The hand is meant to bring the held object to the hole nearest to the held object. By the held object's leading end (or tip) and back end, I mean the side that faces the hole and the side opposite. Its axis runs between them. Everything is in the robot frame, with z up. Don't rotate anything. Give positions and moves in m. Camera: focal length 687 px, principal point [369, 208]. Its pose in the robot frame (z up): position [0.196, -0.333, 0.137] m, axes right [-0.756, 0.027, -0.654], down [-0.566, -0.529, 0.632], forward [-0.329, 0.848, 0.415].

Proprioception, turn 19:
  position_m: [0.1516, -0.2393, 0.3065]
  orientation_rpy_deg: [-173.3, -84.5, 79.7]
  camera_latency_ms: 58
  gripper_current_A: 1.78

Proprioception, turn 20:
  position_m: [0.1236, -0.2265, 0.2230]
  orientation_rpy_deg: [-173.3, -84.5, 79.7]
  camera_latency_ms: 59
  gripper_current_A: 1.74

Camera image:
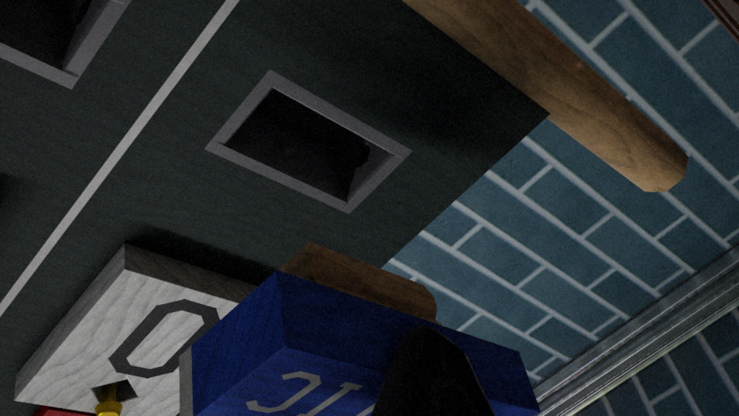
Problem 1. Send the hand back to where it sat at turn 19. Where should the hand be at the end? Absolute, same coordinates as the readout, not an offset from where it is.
[0.1516, -0.2393, 0.3065]
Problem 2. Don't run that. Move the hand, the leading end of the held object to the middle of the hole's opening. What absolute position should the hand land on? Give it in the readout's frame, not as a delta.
[0.1450, -0.1966, 0.2147]
